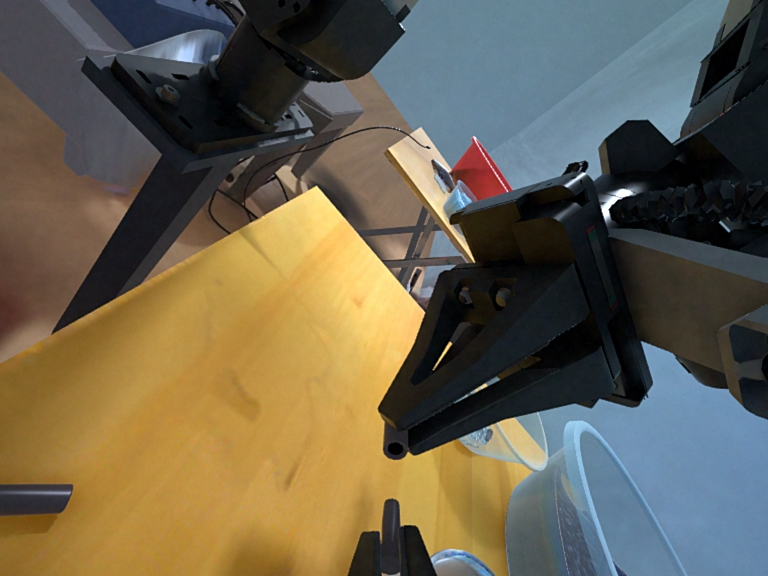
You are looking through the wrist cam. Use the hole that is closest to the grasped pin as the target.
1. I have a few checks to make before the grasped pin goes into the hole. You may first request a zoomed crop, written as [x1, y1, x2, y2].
[300, 386, 490, 576]
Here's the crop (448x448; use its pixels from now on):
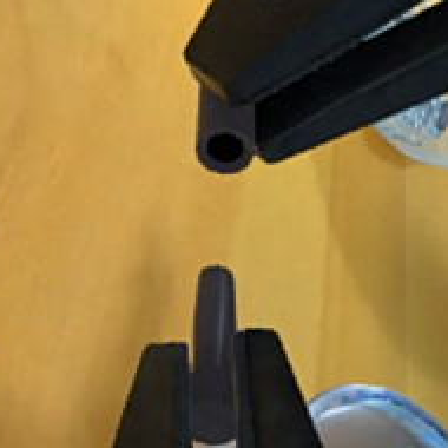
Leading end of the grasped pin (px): (216, 279)
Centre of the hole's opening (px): (224, 151)
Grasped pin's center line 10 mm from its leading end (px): (213, 363)
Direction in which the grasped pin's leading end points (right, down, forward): [0.05, -0.31, 0.95]
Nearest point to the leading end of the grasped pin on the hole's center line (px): (222, 259)
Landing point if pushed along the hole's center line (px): (219, 169)
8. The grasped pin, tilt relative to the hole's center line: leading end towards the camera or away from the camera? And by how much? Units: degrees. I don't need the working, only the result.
0.2° towards
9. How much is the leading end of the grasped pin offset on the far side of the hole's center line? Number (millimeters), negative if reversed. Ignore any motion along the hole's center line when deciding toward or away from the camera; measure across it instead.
3.2
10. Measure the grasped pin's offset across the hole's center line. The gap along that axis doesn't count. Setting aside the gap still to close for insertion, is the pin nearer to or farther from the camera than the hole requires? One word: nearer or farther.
farther
